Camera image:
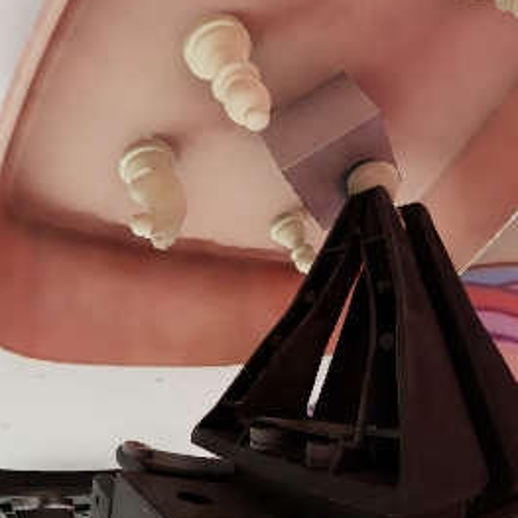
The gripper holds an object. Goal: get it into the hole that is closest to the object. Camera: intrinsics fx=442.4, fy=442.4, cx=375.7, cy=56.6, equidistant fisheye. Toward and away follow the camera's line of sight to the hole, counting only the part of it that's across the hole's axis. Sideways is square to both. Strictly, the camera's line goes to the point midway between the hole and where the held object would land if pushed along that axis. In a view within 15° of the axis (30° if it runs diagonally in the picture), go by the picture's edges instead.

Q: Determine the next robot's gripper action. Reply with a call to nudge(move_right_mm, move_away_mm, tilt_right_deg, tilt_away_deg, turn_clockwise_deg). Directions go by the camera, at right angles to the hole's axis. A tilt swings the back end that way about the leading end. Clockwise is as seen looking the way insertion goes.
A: nudge(-3.0, 3.7, 15, 13, 0)

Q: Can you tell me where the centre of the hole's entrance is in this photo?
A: [359, 179]

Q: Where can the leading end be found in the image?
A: [372, 179]

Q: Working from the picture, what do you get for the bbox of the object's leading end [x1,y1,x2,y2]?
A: [347, 160, 397, 197]

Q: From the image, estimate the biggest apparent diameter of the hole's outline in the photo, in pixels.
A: 55

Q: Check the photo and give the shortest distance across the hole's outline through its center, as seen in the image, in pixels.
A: 30

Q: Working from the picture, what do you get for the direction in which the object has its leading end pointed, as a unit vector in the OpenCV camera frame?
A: [-0.22, -0.48, 0.85]

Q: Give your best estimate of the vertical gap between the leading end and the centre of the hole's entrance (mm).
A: 5.4

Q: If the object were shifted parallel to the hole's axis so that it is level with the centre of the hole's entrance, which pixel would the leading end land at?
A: [363, 167]
